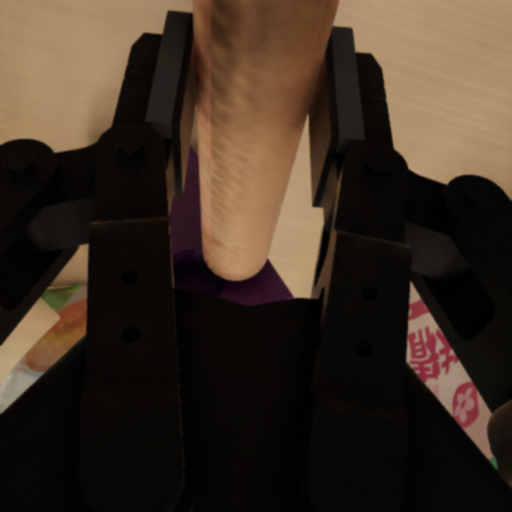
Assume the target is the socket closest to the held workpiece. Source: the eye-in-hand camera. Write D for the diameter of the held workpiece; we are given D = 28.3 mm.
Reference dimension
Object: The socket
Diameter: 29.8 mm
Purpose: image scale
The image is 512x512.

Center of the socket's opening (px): (192, 276)
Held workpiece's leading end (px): (235, 250)
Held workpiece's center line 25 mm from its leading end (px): (237, 228)
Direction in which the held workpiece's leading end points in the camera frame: [-0.07, 0.33, 0.94]
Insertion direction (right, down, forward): [-0.09, 0.62, 0.78]
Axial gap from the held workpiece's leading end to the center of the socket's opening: 8 mm
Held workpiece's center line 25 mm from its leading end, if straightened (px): (239, 210)
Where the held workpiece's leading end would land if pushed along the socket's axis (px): (234, 261)
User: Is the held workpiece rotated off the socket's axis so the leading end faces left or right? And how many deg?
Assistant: 1 degree right
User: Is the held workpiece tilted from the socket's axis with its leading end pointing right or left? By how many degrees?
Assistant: 1 degree right
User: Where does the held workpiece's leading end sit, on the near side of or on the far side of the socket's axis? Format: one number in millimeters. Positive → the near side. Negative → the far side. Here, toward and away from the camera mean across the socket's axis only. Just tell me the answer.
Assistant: -9
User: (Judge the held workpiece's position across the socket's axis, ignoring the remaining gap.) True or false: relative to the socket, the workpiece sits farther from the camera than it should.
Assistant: True
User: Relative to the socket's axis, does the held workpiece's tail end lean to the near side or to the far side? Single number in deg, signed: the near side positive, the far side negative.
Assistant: 19
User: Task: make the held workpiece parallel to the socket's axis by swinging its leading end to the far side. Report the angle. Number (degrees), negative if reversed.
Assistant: -19
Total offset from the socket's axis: 20 mm
